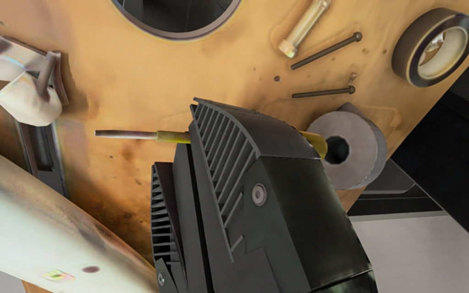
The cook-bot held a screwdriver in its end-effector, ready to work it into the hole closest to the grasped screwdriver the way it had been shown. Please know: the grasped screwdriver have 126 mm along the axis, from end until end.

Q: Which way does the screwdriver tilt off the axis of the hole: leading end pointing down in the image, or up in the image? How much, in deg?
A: 1 degree up
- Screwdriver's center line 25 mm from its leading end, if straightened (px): (293, 145)
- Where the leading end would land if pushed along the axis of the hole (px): (348, 152)
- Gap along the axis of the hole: 47 mm
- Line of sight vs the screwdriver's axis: 36 degrees
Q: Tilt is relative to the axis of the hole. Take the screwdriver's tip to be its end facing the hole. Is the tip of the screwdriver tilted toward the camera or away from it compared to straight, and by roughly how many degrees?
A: Toward the camera, 7°
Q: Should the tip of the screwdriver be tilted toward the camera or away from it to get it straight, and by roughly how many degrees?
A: Away from the camera, 7°
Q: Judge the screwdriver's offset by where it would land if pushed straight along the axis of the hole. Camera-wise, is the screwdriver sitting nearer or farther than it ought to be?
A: nearer
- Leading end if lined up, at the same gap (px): (301, 146)
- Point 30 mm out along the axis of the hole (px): (315, 147)
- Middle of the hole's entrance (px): (334, 150)
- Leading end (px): (316, 148)
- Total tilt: 7 degrees
